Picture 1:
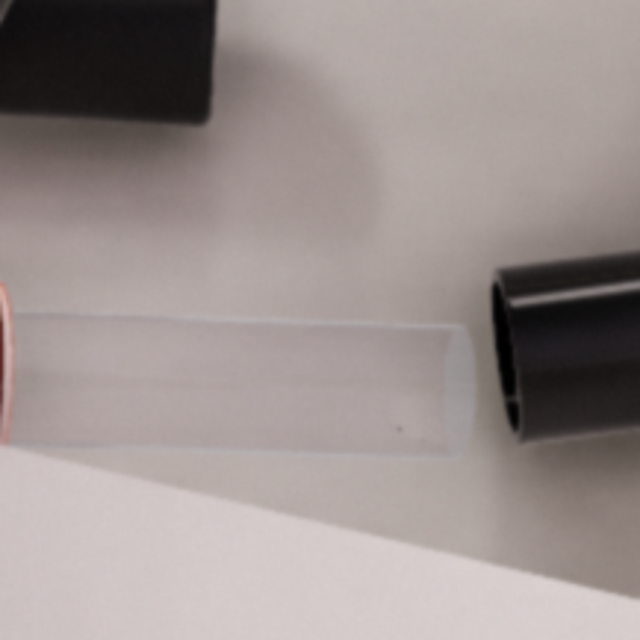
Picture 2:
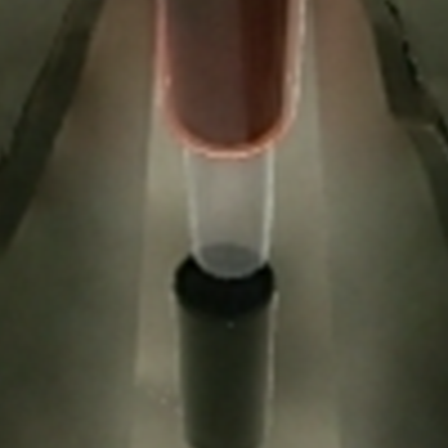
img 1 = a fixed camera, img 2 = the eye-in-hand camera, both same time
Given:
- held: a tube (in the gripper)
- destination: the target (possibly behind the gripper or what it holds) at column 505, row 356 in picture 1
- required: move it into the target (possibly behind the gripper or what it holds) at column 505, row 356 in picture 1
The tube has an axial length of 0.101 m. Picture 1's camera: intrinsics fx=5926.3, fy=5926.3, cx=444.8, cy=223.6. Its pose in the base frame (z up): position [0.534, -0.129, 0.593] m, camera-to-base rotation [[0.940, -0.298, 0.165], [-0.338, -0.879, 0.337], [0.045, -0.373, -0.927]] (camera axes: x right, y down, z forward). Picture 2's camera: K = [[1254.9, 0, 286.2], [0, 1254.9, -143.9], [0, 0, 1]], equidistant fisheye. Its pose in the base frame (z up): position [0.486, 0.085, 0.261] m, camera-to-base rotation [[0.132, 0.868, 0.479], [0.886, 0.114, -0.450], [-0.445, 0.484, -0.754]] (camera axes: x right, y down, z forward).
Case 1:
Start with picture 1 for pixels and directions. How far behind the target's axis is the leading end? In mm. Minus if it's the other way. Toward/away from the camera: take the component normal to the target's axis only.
3
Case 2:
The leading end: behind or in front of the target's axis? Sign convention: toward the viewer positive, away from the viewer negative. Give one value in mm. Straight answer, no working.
-3
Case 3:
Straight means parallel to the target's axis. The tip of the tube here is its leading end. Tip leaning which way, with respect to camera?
Away from the camera.
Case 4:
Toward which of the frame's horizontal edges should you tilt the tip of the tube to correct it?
Toward the top edge
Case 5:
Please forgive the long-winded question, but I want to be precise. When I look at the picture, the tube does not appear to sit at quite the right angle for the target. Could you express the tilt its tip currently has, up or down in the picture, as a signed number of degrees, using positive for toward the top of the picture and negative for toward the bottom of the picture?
-9°
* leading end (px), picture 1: (459, 392)
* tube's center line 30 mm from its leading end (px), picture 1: (73, 380)
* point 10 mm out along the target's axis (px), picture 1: (375, 374)
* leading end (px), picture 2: (230, 243)
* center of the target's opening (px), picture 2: (224, 281)
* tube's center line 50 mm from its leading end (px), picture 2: (227, 25)
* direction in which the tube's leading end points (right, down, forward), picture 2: [-0.03, 0.69, 0.73]
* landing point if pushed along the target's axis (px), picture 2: (230, 259)
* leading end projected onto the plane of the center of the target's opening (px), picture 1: (505, 386)
